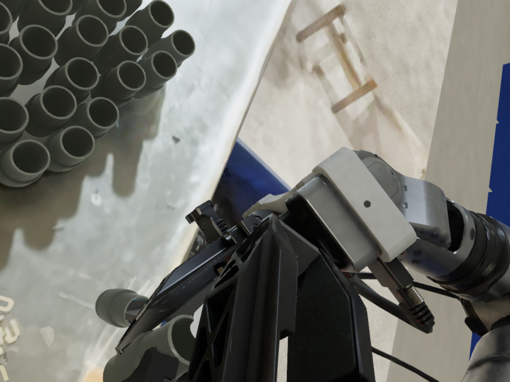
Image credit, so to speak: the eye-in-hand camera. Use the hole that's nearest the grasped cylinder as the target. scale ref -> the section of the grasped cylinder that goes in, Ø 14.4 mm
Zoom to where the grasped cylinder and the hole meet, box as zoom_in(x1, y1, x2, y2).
zoom_in(150, 282, 250, 382)
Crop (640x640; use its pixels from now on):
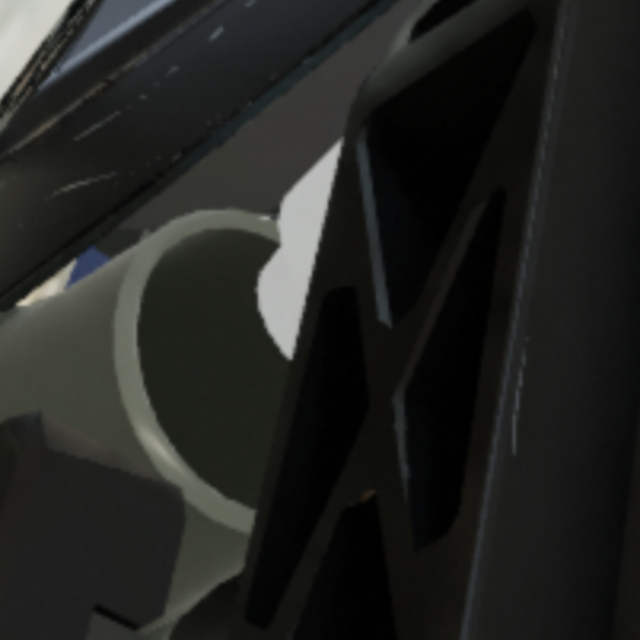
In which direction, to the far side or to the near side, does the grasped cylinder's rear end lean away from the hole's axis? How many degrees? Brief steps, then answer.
Leading end at (319, 324)
10 mm back along its center line: (421, 225)
If it were straight, that would be at (419, 261)
The difference has a component of 23.9 px to the far side
At about 11.34 px/mm, that's 23.9 / 11.34 = 2.1 mm
Its rear end leans asin(2.1 / 10) = 12° that way, so its leading end points to the near side
So: Far side, 12°
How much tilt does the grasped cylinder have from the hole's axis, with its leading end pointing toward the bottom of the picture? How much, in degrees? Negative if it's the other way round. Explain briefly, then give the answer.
Leading end at (319, 324)
10 mm back along its center line: (421, 225)
If it were straight, that would be at (419, 261)
The difference has a component of 30.2 px toward the top of the picture
At about 16.51 px/mm, that's 30.2 / 16.51 = 1.8 mm
Its rear end leans asin(1.8 / 10) = 10° that way, so its leading end points toward the bottom of the picture
So: 10
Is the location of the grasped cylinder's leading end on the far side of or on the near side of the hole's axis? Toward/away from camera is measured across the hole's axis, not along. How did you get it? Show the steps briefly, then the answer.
Leading end at (319, 324), hole at (260, 362)
Gap along the axis ≈ 4.4 mm
Pushed straight in, it lands at (277, 350)
Its miss has a component of 20.8 px to the far side
Scale that way ≈ 11.94 px/mm
Offset = 20.8 / 11.94 = 1.7 mm
So: Far side
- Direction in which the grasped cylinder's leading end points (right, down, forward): [-0.67, 0.70, 0.25]
